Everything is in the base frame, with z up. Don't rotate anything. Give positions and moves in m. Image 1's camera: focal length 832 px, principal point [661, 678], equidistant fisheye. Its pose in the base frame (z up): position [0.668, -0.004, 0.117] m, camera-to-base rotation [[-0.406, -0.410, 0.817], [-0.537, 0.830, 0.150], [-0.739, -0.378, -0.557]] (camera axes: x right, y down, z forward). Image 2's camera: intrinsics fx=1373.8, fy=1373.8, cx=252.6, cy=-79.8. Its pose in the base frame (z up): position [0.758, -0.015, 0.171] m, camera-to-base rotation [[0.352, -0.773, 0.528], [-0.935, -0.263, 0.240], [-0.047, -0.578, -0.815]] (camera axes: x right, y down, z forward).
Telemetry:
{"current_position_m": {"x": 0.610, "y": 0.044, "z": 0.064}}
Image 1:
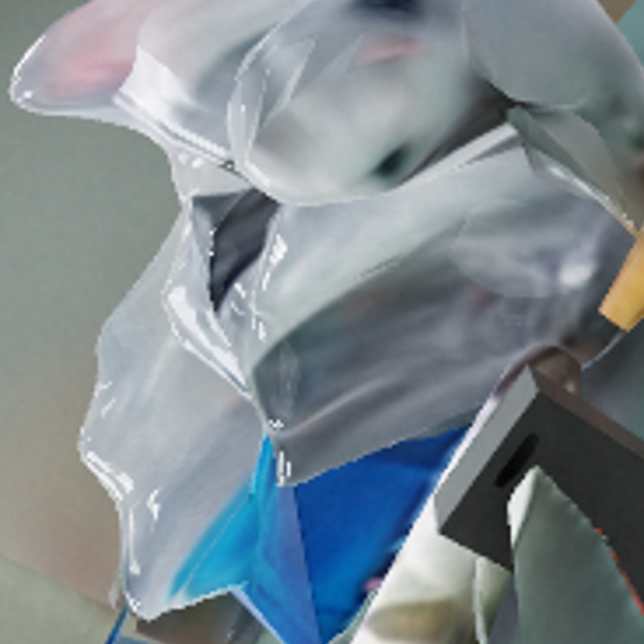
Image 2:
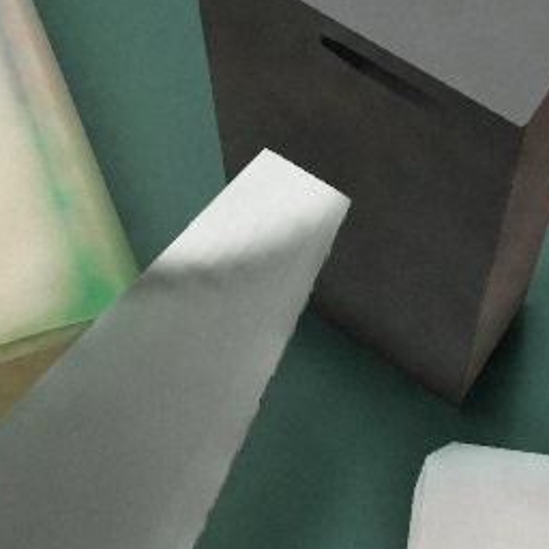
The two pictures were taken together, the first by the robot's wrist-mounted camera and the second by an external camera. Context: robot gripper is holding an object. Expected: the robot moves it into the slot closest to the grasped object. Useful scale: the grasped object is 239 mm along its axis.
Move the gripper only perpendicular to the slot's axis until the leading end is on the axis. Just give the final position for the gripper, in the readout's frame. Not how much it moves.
{"x": 0.610, "y": 0.044, "z": 0.064}
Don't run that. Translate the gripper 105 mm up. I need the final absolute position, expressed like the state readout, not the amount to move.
{"x": 0.610, "y": 0.044, "z": 0.169}
